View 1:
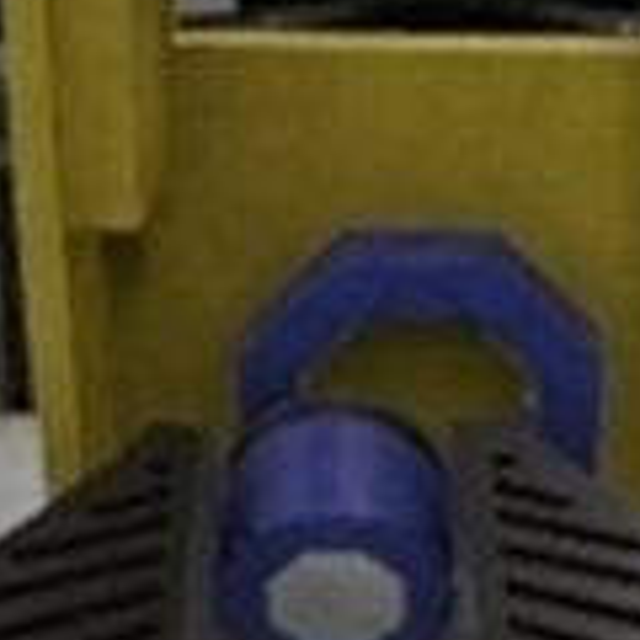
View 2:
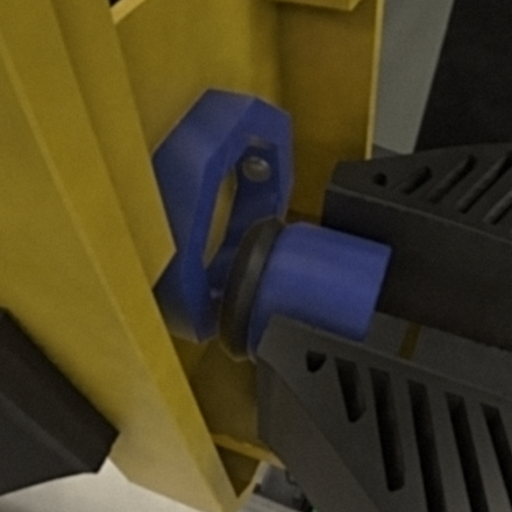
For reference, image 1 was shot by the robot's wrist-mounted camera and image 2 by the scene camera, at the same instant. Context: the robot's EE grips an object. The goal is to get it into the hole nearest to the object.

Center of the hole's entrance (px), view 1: (417, 425)
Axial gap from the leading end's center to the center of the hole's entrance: 2.5 mm
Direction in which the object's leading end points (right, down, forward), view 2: [-0.96, -0.29, 0.04]
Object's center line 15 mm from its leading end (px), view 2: (339, 312)
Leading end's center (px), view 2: (241, 284)
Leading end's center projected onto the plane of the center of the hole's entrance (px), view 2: (225, 279)
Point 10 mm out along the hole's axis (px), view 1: (414, 481)

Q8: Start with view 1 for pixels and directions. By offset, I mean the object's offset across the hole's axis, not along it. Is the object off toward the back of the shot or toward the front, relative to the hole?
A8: Toward the back

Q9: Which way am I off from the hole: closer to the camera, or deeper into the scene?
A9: Deeper into the scene.
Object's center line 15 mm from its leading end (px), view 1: (335, 570)
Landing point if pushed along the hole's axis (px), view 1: (335, 457)
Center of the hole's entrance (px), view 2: (245, 223)

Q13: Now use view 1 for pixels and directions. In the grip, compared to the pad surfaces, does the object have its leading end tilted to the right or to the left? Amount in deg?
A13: 0 deg

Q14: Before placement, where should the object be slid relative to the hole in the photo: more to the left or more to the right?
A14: It should be slid more to the right.

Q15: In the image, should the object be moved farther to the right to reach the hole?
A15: Yes

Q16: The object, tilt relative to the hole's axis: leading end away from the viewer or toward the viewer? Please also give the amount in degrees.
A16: Toward, 5 deg
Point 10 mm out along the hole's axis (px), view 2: (308, 239)

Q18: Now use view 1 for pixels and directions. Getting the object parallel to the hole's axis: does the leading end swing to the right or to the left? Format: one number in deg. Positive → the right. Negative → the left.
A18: +5

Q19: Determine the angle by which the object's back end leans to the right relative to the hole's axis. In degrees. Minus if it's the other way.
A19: +5
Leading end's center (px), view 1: (333, 471)
